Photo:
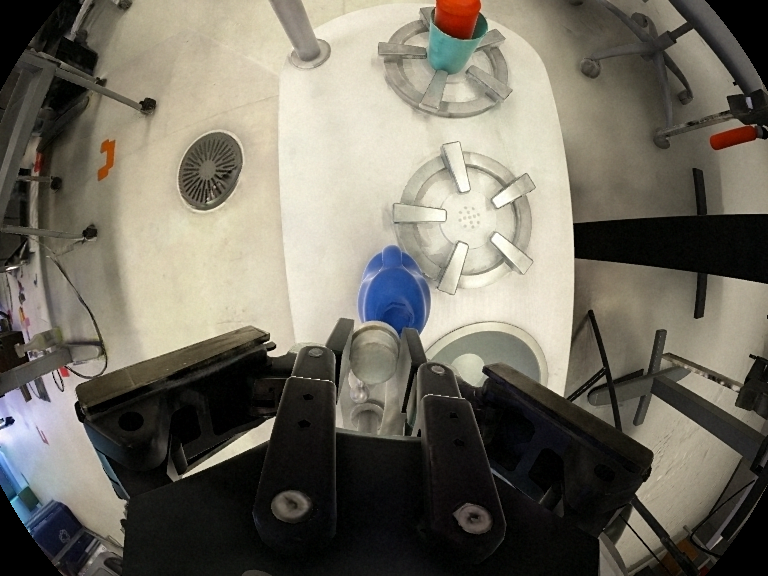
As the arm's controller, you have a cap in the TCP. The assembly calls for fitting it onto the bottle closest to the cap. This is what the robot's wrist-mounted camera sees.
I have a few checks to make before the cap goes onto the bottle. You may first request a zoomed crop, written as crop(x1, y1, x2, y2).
crop(330, 260, 450, 380)
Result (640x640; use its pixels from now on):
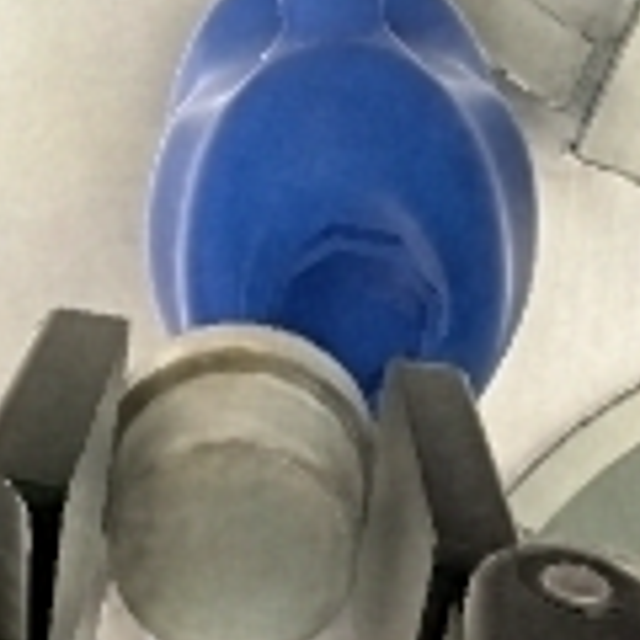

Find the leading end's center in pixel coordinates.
[238, 454]

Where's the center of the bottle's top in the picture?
[352, 325]

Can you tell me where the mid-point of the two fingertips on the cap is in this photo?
[241, 443]

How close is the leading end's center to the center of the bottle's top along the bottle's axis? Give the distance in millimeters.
31.3 mm

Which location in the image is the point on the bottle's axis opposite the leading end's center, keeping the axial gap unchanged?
[363, 415]

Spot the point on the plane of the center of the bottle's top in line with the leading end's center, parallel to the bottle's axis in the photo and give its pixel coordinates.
[250, 358]

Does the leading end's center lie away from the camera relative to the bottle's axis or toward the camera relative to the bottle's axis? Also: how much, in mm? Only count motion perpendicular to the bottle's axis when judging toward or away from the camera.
Away, 3.8 mm

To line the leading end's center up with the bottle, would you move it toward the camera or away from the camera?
Toward
